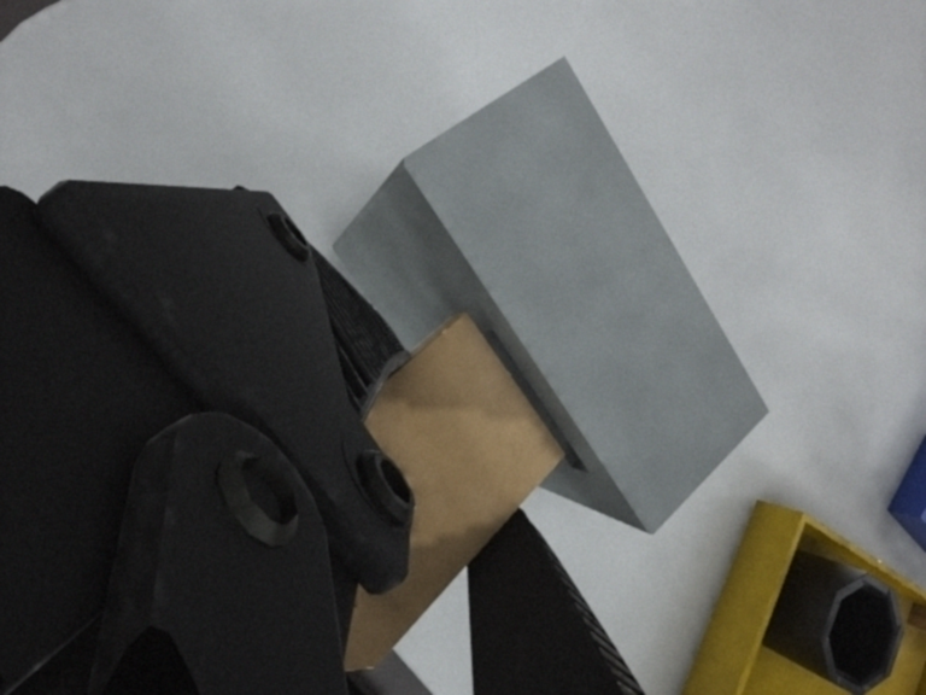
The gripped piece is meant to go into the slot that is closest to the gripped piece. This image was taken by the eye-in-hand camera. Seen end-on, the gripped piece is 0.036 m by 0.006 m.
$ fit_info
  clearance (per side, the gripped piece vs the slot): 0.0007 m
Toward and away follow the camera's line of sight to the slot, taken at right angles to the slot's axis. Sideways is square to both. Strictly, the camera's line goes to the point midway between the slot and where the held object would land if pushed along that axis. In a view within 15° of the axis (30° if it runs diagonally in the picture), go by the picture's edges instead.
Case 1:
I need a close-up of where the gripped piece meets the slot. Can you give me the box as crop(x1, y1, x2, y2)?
crop(280, 220, 650, 590)
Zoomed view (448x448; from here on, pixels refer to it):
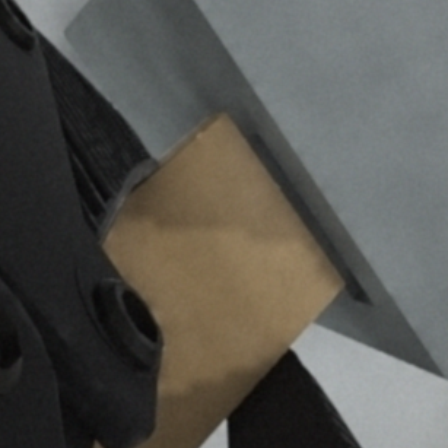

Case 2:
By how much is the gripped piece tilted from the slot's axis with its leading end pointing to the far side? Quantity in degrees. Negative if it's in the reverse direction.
6

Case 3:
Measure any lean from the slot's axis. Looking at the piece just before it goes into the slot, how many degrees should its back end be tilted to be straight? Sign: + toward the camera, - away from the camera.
-6°

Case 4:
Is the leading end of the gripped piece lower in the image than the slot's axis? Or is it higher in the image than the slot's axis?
higher

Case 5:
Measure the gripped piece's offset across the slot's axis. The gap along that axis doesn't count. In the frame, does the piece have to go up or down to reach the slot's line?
It has to go down in the frame.

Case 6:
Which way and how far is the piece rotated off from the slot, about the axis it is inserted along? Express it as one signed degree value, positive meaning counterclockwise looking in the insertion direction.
-2°

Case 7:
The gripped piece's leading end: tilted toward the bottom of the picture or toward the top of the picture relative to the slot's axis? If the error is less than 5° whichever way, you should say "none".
none

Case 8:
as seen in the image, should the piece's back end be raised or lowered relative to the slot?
it should be raised.

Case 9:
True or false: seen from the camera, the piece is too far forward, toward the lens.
True

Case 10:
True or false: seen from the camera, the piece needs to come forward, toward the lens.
False

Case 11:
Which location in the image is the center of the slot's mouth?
(308, 221)

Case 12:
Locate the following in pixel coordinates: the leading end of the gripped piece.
(279, 200)

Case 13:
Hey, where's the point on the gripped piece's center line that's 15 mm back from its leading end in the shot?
(217, 261)

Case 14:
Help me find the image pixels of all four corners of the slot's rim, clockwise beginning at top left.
(241, 135), (258, 133), (375, 307), (352, 299)

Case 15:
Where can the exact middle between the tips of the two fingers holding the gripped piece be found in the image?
(188, 276)

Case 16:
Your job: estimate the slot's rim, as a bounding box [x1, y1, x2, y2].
[241, 133, 375, 307]

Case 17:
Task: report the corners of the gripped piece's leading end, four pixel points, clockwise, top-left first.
(209, 115), (226, 110), (347, 283), (325, 280)

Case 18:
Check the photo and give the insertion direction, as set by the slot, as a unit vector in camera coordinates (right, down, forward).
[0.75, -0.59, 0.30]

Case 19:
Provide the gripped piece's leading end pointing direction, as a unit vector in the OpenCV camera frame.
[0.68, -0.61, 0.41]

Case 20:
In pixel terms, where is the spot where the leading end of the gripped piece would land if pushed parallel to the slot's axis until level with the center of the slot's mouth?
(295, 187)

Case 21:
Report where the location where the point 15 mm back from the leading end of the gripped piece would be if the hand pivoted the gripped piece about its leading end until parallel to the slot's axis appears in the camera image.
(210, 258)
